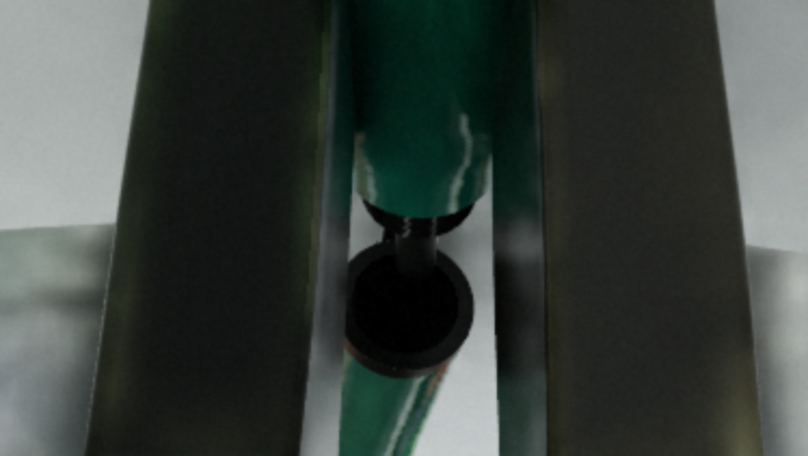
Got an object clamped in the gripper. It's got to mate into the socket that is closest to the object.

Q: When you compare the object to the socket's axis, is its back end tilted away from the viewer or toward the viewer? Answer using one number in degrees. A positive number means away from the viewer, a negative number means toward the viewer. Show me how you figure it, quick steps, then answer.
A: Leading end at [415, 261]
30 mm back along its center line: [423, 84]
If it were straight, that would be at [485, 47]
The difference has a component of 50.3 px toward the viewer
At about 13.94 px/mm, that's 50.3 / 13.94 = 3.6 mm
Its back end leans asin(3.6 / 30) = 7° that way, so its leading end points away from the viewer
So: -7
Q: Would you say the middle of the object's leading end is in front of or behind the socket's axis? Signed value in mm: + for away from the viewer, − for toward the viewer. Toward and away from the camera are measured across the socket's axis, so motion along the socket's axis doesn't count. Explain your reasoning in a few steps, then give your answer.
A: Leading end at [415, 261], socket at [404, 302]
Gap along the axis ≈ 0.8 mm
Pushed straight in, it lands at [414, 265]
Its miss has a component of 38.0 px away from the viewer
Scale that way ≈ 11.27 px/mm
Offset = 38.0 / 11.27 = 3.4 mm
So: 3.4
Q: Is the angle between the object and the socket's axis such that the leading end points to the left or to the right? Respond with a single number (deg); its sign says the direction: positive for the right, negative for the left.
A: 5
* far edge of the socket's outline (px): [419, 256]
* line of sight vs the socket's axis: 25 degrees
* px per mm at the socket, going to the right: 12.6
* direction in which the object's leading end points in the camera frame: [0.03, 0.39, 0.92]
